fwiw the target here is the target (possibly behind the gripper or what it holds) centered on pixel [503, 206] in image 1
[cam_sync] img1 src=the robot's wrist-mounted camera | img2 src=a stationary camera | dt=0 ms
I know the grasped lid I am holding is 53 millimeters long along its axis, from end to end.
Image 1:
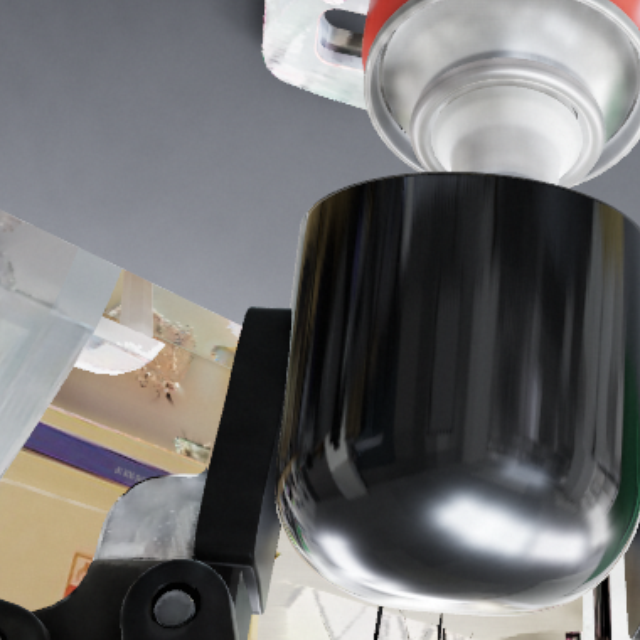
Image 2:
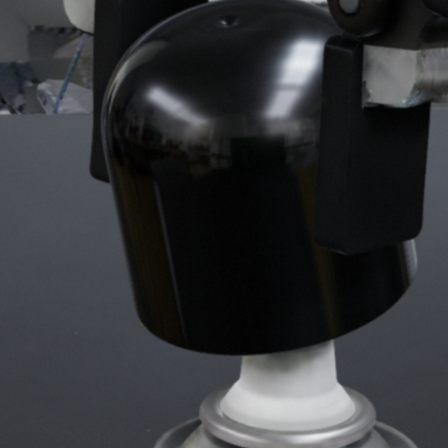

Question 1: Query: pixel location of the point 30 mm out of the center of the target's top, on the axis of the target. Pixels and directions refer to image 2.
x=292, y=179

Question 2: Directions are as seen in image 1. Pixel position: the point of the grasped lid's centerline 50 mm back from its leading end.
x=449, y=591

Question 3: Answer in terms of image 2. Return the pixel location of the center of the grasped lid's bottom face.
x=275, y=280

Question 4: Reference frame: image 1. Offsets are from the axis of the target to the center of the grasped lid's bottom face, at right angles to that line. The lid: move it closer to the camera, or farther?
Farther

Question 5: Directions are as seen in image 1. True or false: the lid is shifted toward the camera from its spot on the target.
True

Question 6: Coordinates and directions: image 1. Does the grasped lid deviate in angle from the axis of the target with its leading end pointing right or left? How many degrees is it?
Right, 1°

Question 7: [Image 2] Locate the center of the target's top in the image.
x=289, y=335

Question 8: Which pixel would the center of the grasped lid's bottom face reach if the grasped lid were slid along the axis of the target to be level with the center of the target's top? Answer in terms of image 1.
x=477, y=201

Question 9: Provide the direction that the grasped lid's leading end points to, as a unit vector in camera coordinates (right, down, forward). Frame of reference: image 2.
[0.17, 0.88, 0.44]

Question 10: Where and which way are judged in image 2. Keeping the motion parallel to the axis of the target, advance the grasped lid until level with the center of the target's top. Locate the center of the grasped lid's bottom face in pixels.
x=274, y=329

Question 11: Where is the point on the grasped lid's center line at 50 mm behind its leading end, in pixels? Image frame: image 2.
x=230, y=35

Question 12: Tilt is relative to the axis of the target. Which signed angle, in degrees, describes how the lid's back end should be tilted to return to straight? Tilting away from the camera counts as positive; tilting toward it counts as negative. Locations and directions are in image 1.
-15°

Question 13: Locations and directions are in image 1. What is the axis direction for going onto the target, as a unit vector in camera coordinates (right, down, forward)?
[0.06, -0.83, 0.56]

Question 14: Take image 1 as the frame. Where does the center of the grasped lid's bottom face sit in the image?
x=474, y=249

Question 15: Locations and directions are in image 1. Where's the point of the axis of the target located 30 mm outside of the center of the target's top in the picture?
x=496, y=370

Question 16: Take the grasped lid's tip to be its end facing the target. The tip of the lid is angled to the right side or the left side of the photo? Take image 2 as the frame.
It is angled to the right side.

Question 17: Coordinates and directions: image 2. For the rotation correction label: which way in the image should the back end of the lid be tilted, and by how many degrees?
Right, 10°
